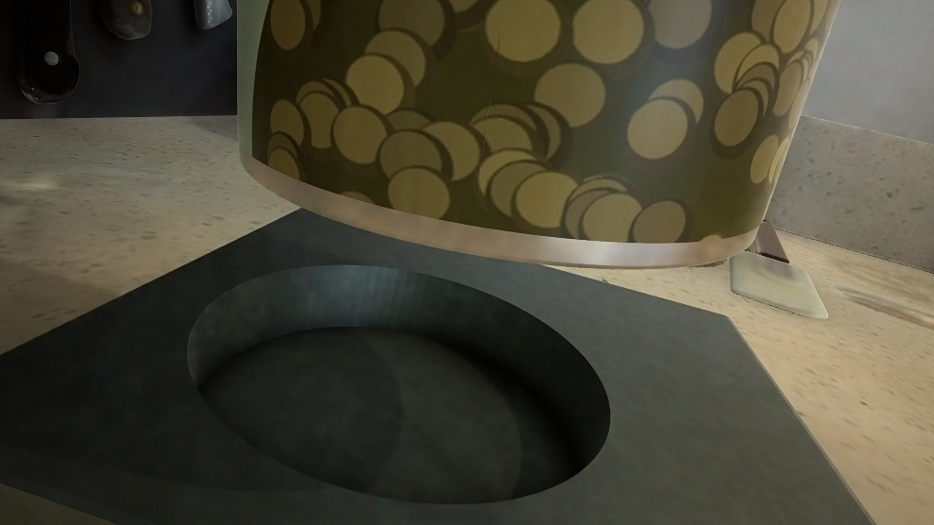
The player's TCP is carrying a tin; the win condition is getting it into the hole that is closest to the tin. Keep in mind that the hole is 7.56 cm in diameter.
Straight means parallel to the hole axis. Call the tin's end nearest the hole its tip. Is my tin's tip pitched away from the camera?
Yes.
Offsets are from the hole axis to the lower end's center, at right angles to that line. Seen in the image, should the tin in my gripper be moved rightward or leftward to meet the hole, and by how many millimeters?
Leftward, 7.1 mm
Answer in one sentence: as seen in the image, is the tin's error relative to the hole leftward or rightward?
Its error is rightward.
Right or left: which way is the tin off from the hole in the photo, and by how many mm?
Right, 7.1 mm
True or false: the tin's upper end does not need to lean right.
false
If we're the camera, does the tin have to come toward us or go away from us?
away from us
